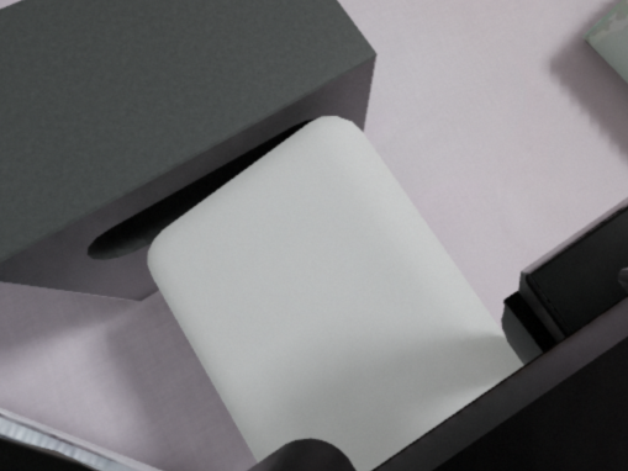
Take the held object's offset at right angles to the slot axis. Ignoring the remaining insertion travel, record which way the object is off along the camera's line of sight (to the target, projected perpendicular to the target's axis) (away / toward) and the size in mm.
Toward, 6 mm
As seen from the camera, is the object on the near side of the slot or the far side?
near
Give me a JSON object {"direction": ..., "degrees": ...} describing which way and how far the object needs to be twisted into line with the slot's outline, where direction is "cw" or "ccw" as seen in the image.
{"direction": "cw", "degrees": 19}
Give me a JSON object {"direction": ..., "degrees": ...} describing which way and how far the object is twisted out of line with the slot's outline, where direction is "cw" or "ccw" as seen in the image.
{"direction": "ccw", "degrees": 19}
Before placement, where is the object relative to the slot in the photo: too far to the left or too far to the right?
It's too far to the right.
